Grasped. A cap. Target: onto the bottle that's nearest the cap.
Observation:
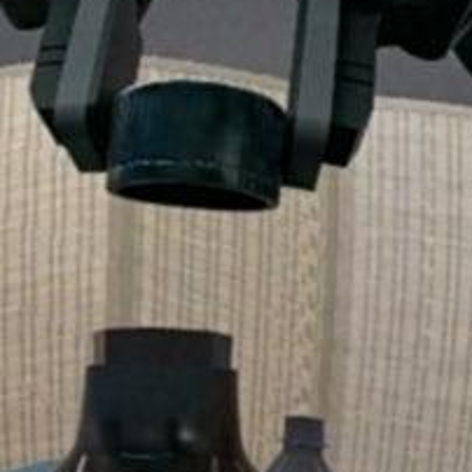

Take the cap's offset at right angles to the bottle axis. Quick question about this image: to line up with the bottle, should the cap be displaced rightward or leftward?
It should be displaced leftward.
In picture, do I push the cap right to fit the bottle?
No
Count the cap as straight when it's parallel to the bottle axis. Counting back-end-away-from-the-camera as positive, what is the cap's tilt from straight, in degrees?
-6.9 degrees
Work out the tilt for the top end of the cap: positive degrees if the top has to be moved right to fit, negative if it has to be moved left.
-2.9°
